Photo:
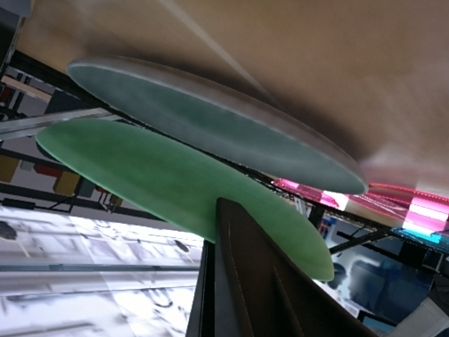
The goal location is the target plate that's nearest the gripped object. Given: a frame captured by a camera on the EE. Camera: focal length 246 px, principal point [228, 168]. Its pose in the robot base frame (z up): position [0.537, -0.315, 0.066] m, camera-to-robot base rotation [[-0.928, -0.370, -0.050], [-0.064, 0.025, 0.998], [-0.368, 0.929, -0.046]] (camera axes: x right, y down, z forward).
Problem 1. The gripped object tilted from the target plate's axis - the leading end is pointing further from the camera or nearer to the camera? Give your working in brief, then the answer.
If it were straight, the gripped object would be seen about 88° from end-on
It's seen about 86° from end-on
Its back end leans 88 - 86 = 2° nearer to the camera, so its leading end points further from the camera
So: Further

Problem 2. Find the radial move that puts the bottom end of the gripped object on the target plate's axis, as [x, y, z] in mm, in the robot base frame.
[2.1, 6.0, 0.0]

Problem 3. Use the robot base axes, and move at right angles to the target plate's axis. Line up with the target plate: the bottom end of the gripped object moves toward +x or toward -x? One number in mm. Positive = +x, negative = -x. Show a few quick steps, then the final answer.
Move to the right ≈ -2.0 mm, along [-1.00, 0.02, 0.00]
Move further from the camera ≈ 6.1 mm, along [0.02, 1.00, 0.00]
x: -2.0 × -1.0 + 6.1 × 0.02 = 2.1 mm
So: 2.1

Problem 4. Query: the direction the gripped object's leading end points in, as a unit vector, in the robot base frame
[-0.08, 0.03, -1.00]

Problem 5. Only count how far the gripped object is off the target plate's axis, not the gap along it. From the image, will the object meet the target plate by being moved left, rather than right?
Yes

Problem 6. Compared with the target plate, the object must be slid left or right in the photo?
Left
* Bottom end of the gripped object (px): [213, 164]
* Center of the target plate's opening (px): [218, 144]
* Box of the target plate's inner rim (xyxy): [68, 67, 363, 194]
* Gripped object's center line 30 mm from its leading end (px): [199, 192]
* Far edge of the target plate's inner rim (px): [215, 154]
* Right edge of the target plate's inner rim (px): [338, 193]
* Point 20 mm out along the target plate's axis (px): [211, 163]
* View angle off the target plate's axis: 83°
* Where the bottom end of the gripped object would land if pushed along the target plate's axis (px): [221, 144]
